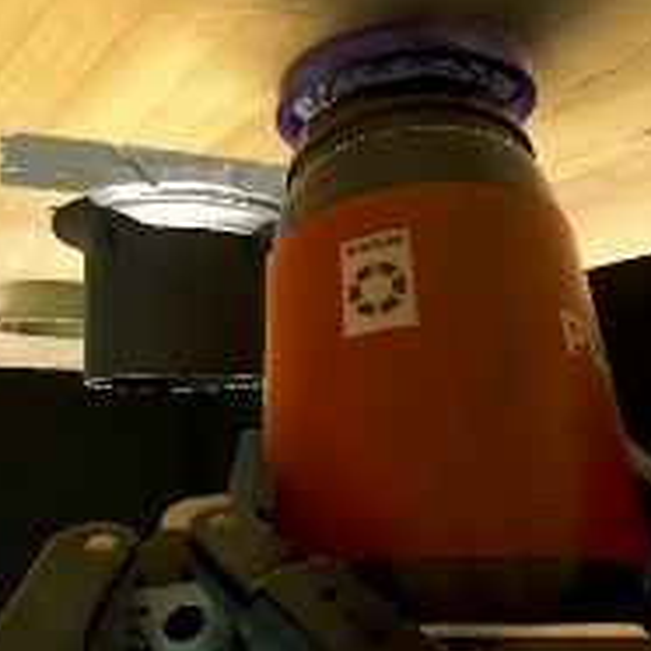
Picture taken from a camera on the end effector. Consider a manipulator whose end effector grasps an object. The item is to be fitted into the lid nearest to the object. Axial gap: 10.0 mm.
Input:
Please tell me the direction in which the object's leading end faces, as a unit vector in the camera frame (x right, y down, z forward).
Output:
[0.00, -0.88, 0.48]
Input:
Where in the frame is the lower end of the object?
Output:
[404, 156]
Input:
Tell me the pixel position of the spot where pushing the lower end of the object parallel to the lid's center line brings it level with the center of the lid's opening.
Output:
[402, 121]
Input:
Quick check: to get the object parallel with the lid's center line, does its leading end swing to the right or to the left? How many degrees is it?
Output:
2° right
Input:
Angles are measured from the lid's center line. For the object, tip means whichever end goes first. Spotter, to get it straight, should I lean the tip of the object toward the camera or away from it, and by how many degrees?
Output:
Toward the camera, 17°
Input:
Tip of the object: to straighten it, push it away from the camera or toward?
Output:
Toward
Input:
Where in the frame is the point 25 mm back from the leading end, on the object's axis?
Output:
[413, 237]
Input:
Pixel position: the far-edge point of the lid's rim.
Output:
[404, 161]
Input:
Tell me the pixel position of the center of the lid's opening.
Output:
[401, 118]
